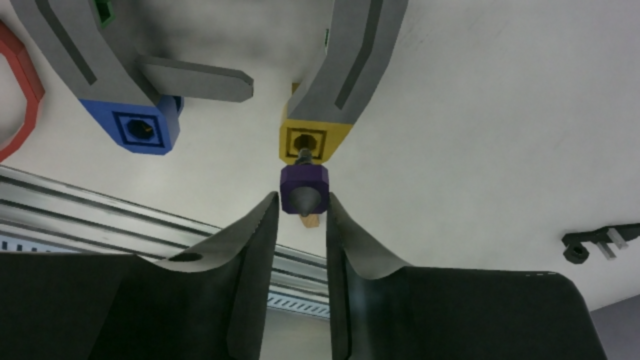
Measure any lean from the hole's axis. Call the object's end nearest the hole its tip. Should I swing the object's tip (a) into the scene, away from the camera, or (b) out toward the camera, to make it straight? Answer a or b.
b
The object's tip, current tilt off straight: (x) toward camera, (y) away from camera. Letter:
y
